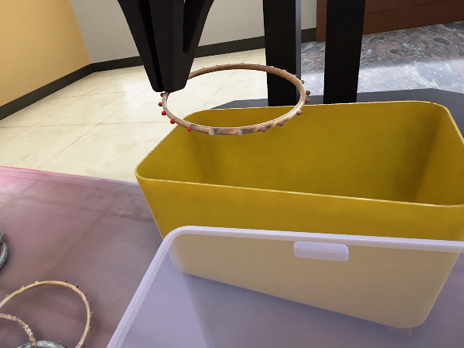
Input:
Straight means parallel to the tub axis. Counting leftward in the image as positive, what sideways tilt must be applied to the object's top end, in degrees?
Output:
7°
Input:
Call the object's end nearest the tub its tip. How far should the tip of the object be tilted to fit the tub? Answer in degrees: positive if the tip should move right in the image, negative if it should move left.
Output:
+7°
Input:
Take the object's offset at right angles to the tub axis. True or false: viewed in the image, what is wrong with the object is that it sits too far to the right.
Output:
False
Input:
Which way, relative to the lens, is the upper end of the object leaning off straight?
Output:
Toward the lens
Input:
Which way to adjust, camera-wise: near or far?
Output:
Far.
